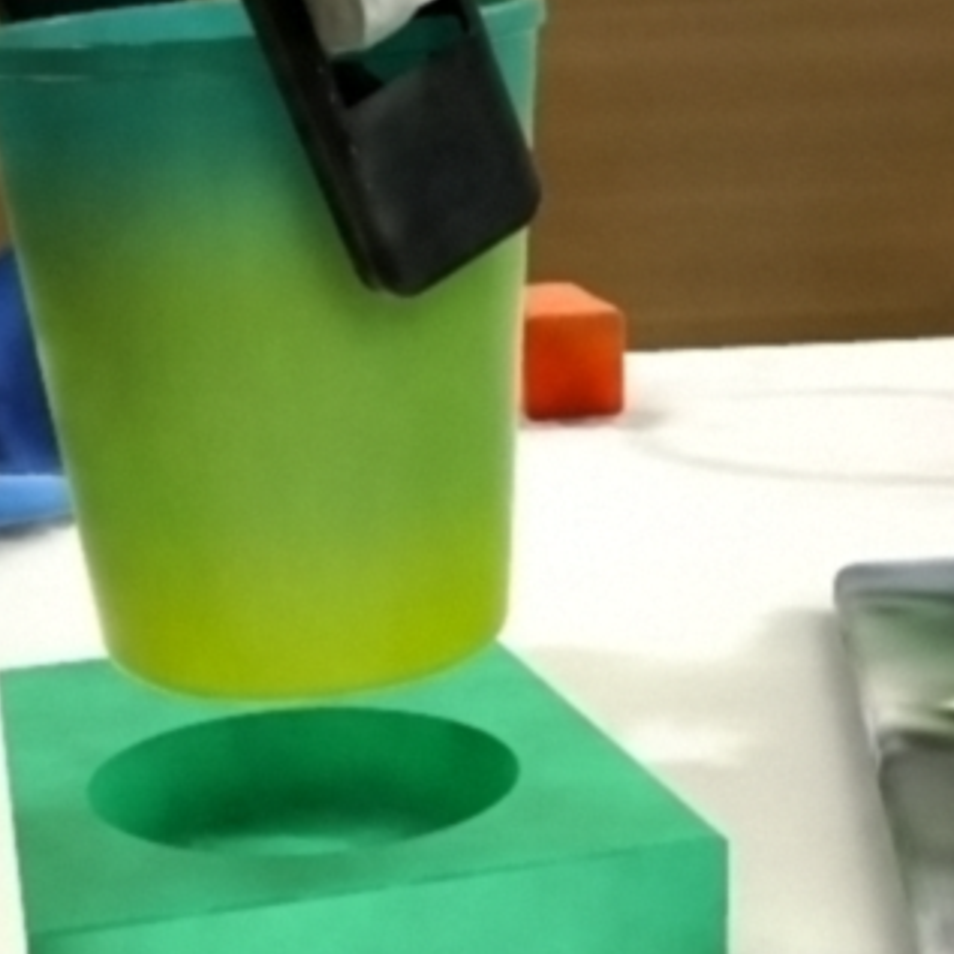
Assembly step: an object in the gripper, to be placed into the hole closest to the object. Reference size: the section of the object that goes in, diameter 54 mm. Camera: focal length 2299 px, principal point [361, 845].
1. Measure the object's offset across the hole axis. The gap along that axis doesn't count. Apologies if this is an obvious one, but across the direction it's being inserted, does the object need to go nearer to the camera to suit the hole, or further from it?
further
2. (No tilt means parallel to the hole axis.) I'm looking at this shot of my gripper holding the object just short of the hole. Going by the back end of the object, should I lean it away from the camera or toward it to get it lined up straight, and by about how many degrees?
Away from the camera, 2°
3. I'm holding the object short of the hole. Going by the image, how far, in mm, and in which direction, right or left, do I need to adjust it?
1.6 mm, left
